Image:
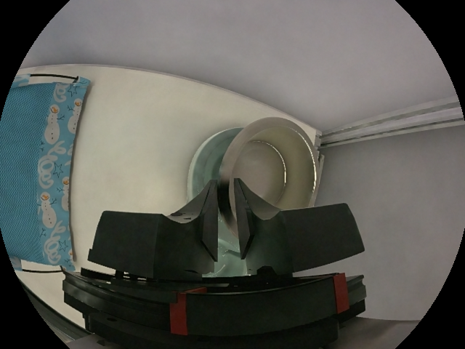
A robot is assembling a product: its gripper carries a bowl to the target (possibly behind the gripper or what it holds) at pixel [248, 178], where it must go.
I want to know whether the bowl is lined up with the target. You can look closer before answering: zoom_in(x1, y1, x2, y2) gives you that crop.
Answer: zoom_in(180, 100, 330, 250)
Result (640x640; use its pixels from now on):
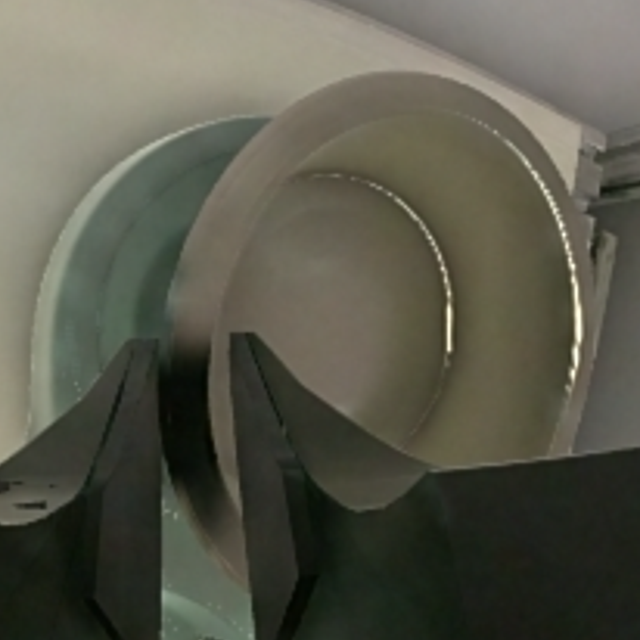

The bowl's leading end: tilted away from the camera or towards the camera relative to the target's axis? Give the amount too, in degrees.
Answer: Towards, 14°

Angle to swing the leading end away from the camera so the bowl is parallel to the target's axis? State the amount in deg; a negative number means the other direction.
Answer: 14

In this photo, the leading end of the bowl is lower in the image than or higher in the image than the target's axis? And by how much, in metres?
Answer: 0.000 m

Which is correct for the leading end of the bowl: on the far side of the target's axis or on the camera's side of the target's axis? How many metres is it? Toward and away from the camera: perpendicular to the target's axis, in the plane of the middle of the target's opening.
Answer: Far side, 0.001 m

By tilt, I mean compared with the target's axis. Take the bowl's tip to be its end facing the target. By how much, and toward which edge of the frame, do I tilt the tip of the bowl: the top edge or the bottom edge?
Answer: 5° toward the bottom edge

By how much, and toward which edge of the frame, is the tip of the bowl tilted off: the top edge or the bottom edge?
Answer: 5° toward the top edge
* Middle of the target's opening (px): (290,334)
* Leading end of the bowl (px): (329,338)
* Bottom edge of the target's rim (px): (270,522)
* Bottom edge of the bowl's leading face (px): (304,499)
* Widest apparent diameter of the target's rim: 377 px
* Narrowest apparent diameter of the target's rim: 357 px
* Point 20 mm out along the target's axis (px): (311,337)
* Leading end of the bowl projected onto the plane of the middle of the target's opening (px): (293,334)
